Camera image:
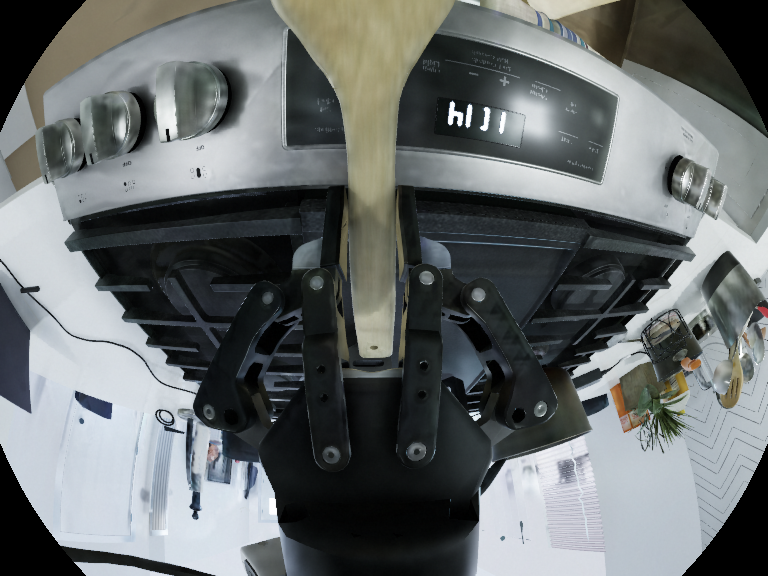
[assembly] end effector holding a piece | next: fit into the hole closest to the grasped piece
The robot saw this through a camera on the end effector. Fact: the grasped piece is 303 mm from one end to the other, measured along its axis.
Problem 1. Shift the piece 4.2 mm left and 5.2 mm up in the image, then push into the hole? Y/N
No. That move goes the wrong way. Swing the piece's tail end 11 deg right and 18 deg down in the image, pivoting on its leading end. Shift the piece 4.2 mm left and 5.2 mm down in the image. Then slide it straight in.
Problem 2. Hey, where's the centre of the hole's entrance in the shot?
[368, 363]
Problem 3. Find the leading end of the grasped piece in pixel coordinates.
[376, 355]
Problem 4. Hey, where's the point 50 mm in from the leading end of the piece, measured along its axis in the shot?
[374, 321]
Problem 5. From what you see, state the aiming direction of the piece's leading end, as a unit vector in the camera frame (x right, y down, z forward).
[0.00, 0.65, 0.76]
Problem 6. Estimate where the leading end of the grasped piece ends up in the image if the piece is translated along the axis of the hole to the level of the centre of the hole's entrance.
[373, 357]
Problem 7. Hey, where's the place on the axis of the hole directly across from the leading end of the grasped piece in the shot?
[370, 361]
